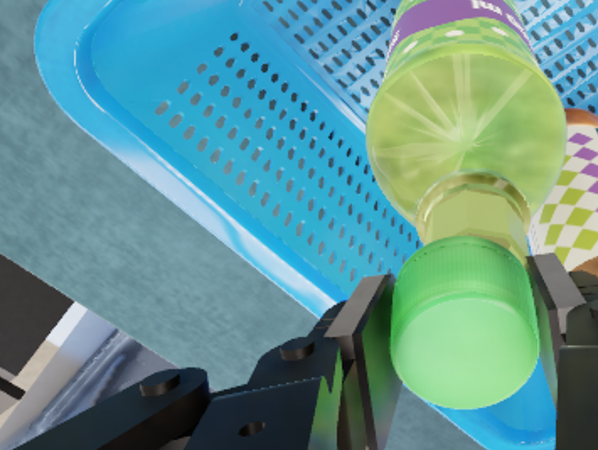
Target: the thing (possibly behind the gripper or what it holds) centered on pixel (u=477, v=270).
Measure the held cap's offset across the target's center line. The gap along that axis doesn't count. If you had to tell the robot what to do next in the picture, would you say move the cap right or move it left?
I'd say move it right.
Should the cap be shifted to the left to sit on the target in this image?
No
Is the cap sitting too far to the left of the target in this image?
Yes
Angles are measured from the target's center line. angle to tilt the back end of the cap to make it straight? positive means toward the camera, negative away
-8.4°
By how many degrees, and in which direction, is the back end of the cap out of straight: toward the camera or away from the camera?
8.4°, toward the camera
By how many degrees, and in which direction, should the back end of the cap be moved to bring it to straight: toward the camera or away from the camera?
8.4°, away from the camera
